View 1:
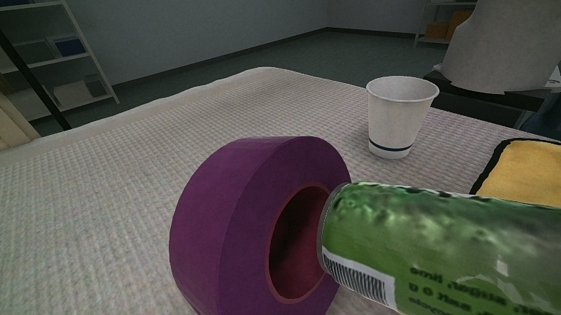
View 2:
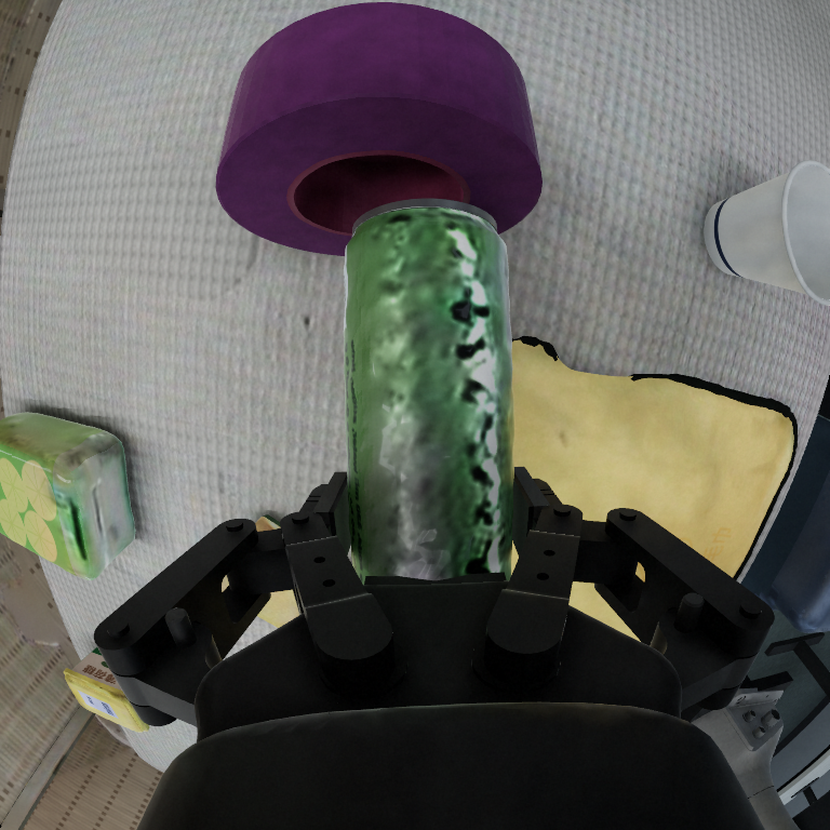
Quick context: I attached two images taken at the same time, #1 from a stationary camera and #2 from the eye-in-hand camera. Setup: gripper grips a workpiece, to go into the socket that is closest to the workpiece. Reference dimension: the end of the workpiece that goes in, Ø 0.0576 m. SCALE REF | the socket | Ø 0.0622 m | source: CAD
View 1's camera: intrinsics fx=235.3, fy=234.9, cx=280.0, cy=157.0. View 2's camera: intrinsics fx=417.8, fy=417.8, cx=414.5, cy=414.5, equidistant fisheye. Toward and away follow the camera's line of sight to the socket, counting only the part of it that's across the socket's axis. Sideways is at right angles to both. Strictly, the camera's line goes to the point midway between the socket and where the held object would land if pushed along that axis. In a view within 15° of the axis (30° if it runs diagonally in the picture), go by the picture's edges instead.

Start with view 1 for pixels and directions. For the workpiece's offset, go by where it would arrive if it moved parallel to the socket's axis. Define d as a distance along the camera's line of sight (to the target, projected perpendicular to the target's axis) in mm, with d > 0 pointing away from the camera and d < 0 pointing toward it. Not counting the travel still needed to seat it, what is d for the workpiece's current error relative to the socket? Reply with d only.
10.5

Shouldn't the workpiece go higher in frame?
No

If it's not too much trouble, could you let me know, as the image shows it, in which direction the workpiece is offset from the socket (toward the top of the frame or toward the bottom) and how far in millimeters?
Toward the top of the frame, 12.9 mm
